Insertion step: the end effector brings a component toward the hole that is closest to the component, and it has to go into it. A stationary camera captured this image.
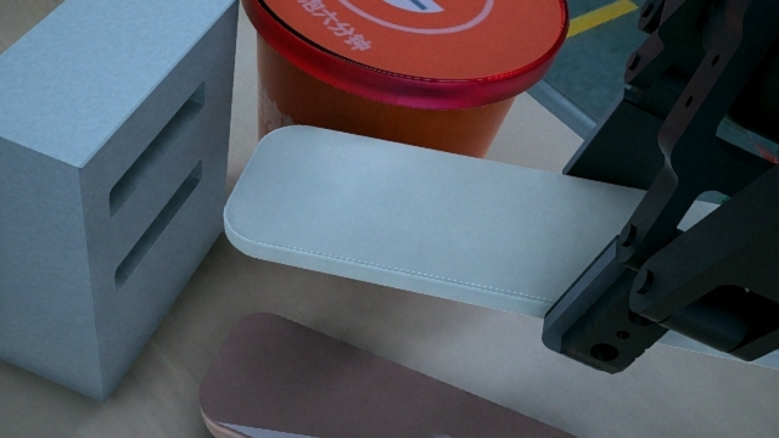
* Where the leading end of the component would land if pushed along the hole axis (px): (159, 146)
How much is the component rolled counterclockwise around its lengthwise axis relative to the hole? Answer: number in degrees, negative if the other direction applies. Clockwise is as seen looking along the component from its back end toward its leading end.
-0.7
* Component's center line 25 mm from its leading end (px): (327, 196)
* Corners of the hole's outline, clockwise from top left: (205, 78), (204, 105), (110, 219), (108, 192)
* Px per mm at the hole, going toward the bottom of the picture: 3.5
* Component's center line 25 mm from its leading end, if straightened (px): (323, 210)
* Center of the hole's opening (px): (160, 144)
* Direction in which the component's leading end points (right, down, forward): [-0.97, -0.20, 0.12]
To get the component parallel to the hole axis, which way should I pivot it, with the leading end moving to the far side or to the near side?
Near side
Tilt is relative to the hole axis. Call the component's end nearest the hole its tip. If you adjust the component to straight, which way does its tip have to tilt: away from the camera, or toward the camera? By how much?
Toward the camera, 2.2 degrees
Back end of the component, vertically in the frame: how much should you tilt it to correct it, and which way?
9.8°, down
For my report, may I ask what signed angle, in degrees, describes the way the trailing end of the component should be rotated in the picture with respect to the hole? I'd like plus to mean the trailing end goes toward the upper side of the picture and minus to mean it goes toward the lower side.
-9.8°
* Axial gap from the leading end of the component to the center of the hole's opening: 25.6 mm
